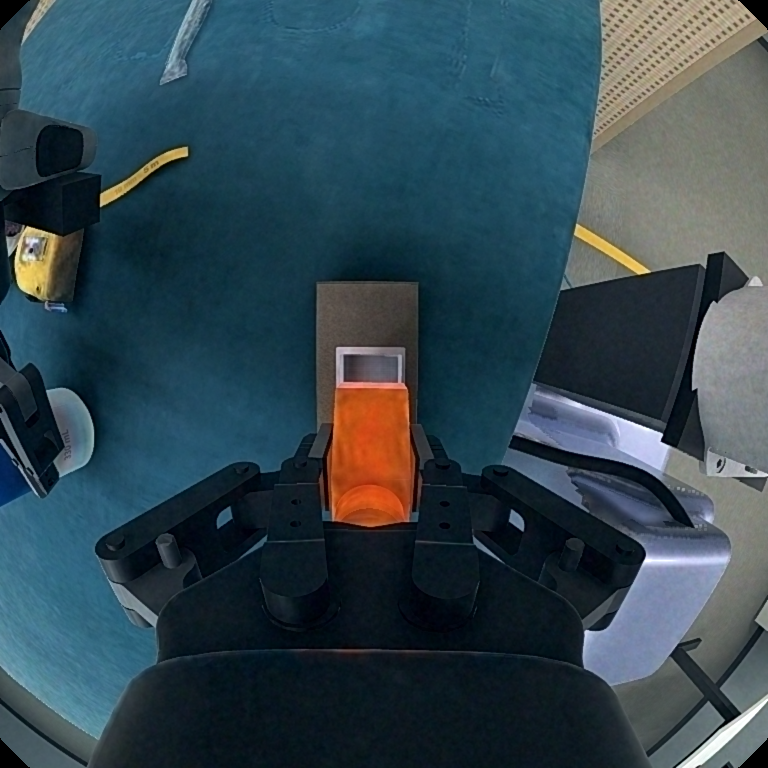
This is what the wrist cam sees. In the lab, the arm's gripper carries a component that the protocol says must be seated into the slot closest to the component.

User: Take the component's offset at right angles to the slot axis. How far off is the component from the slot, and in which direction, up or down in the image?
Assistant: 12 mm down
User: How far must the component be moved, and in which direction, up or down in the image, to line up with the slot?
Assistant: 12 mm up
